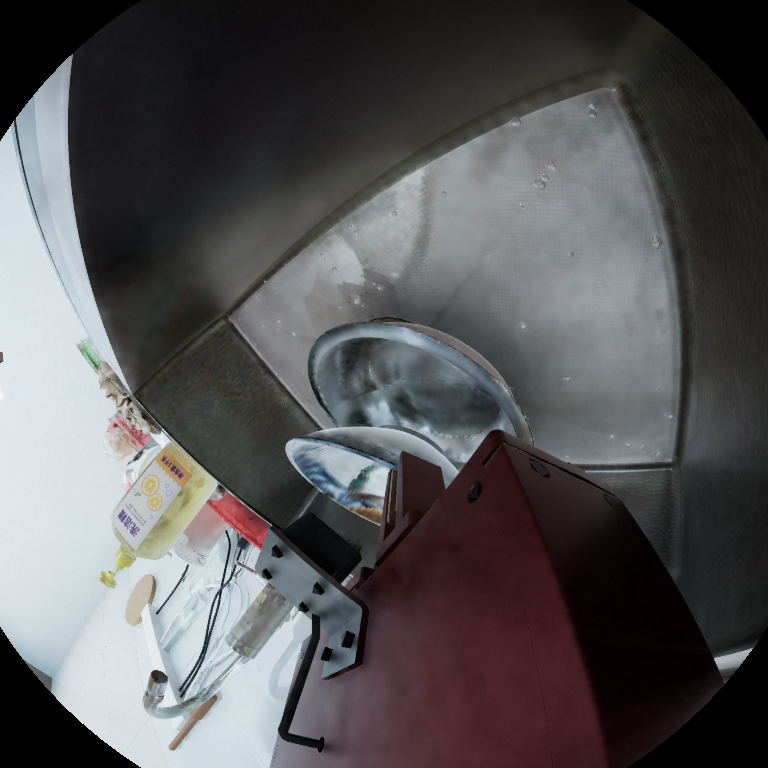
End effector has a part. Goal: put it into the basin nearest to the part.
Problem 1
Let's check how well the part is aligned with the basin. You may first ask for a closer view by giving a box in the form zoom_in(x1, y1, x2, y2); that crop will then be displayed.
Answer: zoom_in(160, 220, 610, 670)
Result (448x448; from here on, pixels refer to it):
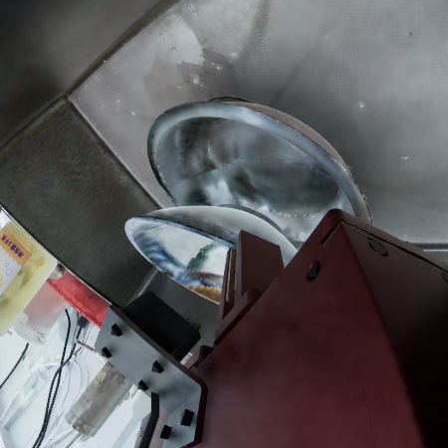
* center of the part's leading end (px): [247, 228]
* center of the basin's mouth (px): [247, 207]
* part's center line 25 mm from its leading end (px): [236, 253]
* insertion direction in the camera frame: [0.48, -0.68, 0.56]
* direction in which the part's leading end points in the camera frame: [0.41, -0.72, 0.56]
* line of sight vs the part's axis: 65°
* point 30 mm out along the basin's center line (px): [232, 233]
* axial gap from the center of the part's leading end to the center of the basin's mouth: 23 mm

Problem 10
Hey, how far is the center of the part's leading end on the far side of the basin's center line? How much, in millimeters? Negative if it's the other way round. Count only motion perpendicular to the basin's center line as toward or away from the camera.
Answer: -11

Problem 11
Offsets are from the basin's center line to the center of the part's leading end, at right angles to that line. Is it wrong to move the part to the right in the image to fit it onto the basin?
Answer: Yes

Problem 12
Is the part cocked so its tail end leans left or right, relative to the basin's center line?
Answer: right
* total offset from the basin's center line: 14 mm
